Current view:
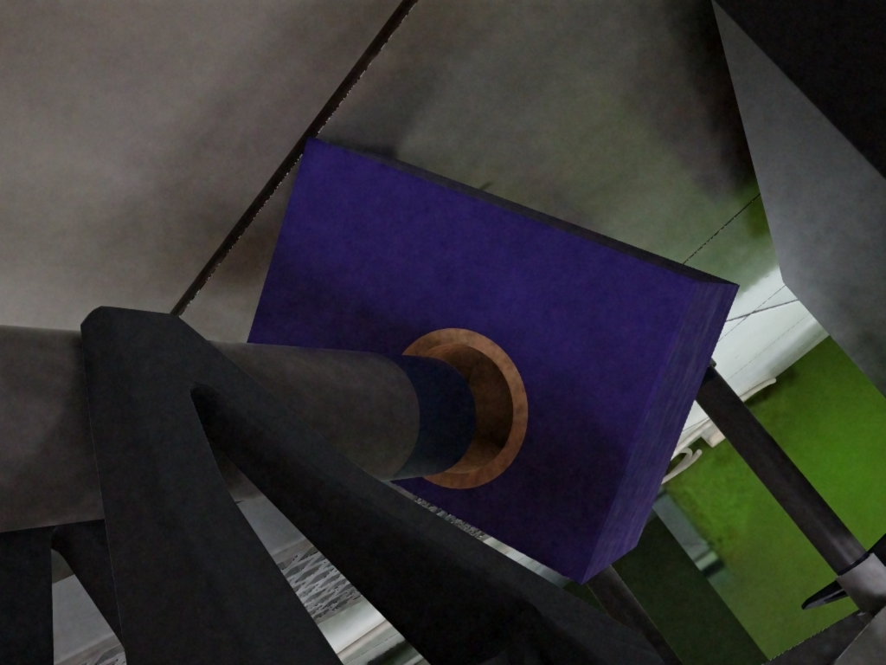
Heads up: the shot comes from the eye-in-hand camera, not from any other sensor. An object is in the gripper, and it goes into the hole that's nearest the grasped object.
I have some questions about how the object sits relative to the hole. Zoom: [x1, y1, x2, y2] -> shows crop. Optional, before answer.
[280, 190, 690, 600]
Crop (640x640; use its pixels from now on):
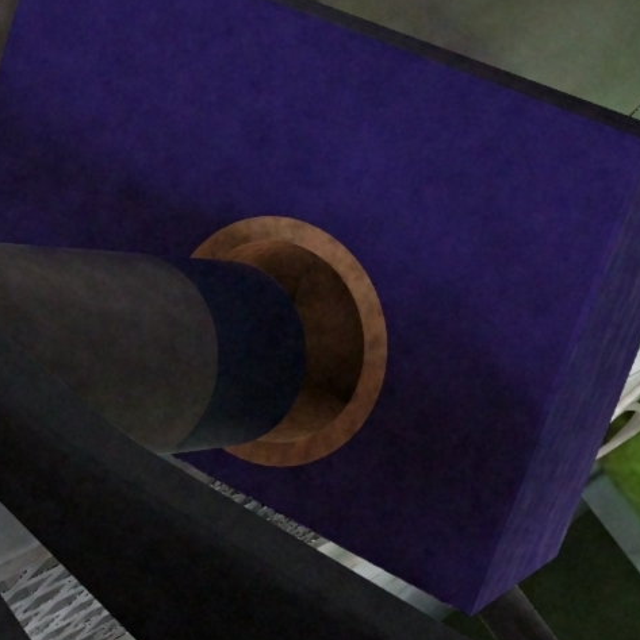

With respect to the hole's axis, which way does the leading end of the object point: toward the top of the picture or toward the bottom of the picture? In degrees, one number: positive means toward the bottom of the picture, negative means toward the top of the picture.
5

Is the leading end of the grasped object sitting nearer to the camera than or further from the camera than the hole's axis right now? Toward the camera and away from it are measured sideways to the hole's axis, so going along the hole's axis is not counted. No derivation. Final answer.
nearer

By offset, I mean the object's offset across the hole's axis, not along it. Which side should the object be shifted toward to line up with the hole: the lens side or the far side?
the far side
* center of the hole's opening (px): x=271, y=341
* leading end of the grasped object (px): x=225, y=352
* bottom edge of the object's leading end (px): x=239, y=444
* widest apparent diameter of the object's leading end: 185 px
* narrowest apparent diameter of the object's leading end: 158 px
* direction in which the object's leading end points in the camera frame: [0.49, 0.06, 0.87]
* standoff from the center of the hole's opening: 1.86 cm
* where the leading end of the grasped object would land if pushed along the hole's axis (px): x=290, y=339
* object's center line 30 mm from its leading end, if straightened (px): x=96, y=378
